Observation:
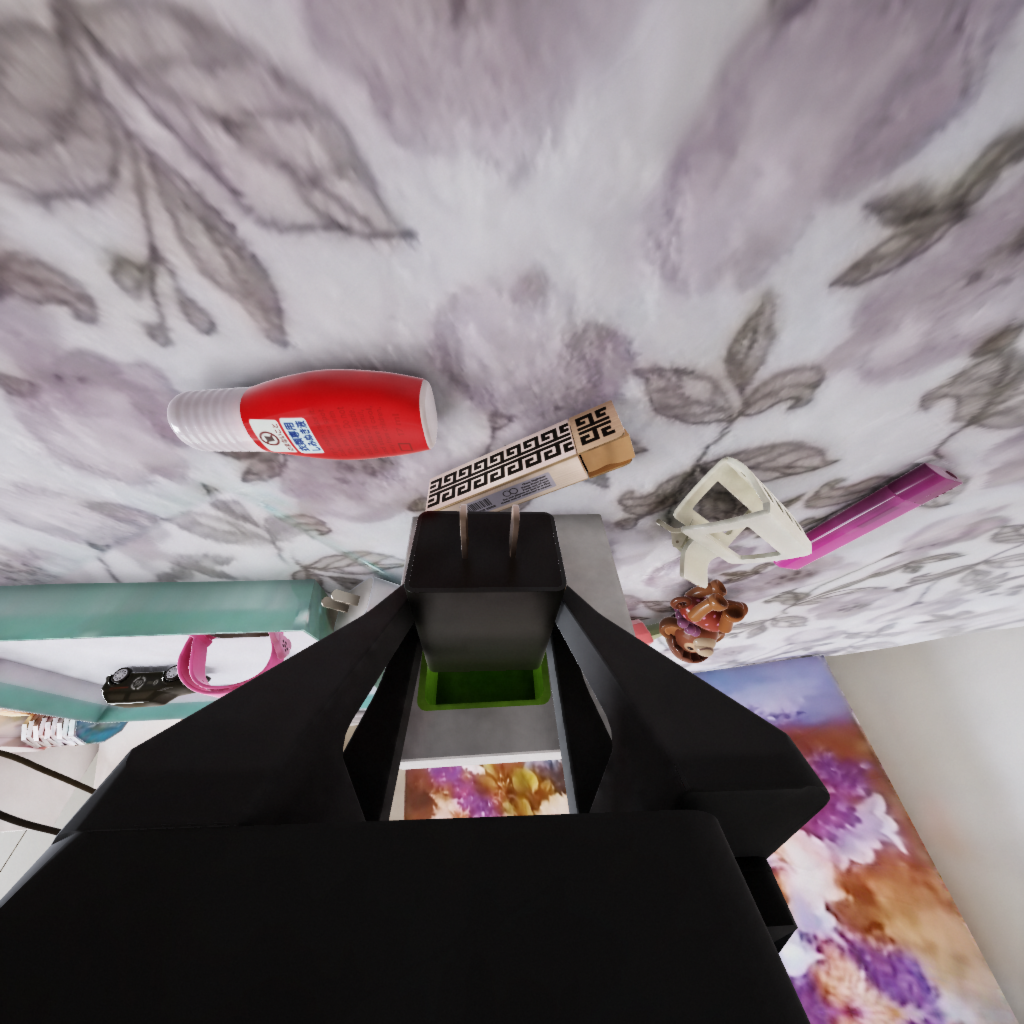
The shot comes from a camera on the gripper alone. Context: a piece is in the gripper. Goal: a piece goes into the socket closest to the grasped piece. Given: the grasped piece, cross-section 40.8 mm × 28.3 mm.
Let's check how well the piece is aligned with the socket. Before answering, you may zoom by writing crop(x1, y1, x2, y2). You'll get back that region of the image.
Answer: crop(290, 430, 630, 770)
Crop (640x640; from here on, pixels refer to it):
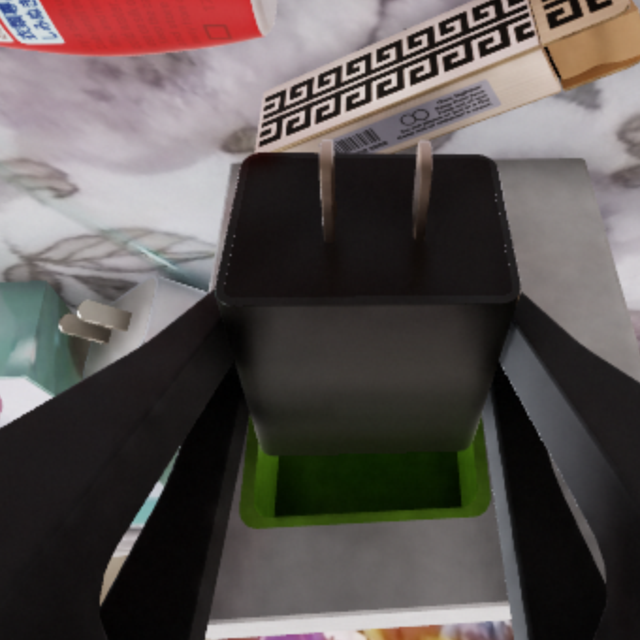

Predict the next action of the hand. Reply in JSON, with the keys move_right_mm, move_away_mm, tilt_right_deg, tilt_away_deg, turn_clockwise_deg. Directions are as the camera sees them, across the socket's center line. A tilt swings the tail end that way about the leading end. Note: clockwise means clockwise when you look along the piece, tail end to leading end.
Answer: {"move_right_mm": -0.8, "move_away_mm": -7.8, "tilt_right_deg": -2, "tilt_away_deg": -6, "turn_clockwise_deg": -1}

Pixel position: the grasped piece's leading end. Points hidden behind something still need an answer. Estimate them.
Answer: (368, 382)

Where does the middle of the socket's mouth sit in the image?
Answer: (366, 428)

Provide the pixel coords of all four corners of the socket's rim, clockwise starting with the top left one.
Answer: (267, 359), (463, 352), (479, 506), (251, 518)

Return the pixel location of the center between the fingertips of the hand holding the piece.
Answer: (370, 294)

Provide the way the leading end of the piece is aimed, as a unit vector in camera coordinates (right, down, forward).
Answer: [-0.06, 0.71, 0.70]

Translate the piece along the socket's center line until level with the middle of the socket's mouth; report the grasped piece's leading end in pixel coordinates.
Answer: (368, 388)

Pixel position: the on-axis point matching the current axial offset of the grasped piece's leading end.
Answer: (366, 422)
